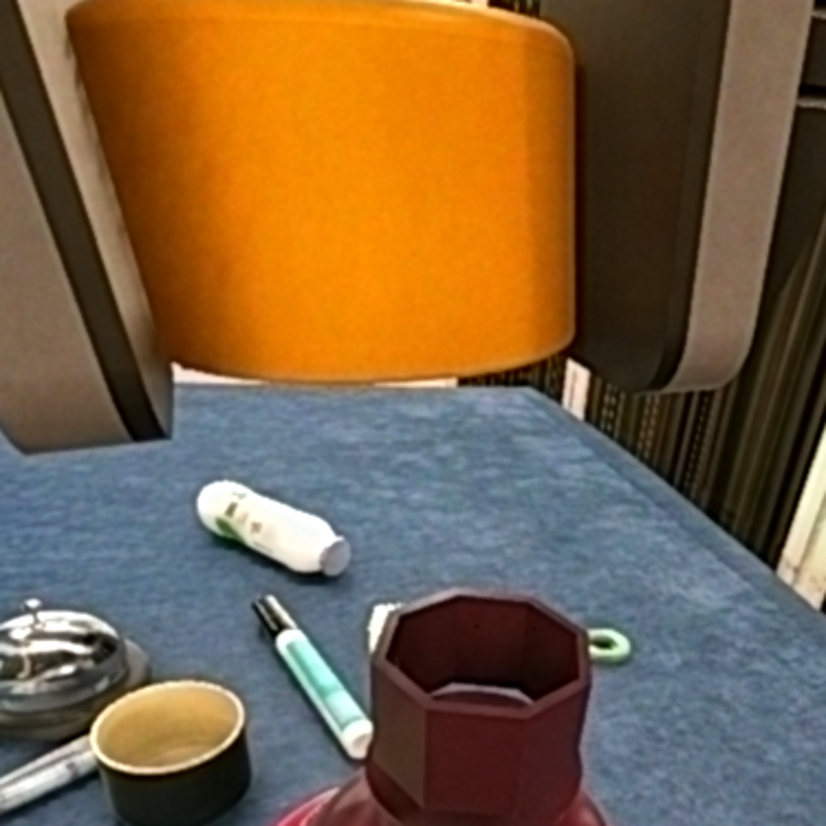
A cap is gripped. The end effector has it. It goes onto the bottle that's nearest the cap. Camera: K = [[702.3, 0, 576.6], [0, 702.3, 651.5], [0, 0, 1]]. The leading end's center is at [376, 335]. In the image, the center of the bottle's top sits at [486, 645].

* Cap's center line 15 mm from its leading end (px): [342, 85]
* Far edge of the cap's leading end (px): [391, 302]
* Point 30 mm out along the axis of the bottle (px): [512, 360]
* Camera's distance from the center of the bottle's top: 7.8 cm
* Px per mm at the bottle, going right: 9.1
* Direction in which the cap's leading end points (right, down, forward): [-0.02, 0.82, 0.57]
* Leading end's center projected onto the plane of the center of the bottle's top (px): [381, 664]
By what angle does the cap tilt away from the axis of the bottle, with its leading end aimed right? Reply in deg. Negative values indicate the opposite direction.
7
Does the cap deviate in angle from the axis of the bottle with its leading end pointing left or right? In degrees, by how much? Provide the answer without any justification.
Right, 7°
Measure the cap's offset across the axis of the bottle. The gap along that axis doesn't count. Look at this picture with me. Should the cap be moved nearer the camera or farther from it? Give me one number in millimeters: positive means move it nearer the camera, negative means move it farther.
-4.1 mm
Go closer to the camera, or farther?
Farther.
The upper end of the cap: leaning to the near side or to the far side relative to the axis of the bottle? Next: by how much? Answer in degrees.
Far side, 1°
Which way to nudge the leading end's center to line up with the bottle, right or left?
Right
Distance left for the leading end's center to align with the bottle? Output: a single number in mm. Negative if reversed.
-10.8
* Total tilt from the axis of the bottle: 7°
